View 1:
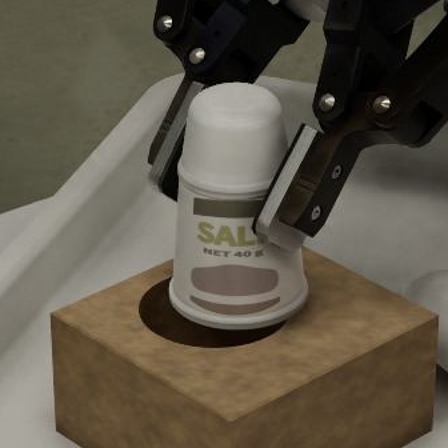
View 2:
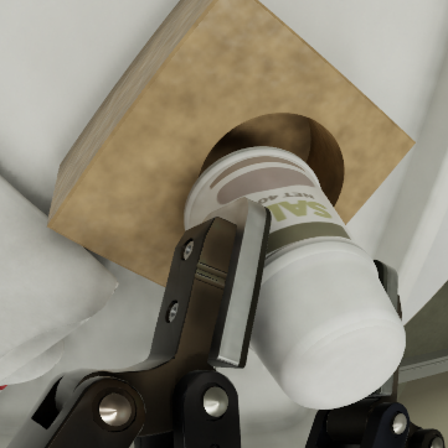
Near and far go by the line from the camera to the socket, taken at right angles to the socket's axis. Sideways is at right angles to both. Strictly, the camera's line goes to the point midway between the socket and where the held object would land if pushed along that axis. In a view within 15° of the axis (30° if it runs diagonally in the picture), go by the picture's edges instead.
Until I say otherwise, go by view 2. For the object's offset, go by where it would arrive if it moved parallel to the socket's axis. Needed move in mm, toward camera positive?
3.7 mm

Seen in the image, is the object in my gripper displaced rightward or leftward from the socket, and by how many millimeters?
Leftward, 9.7 mm

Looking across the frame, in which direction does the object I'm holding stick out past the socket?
To the left.
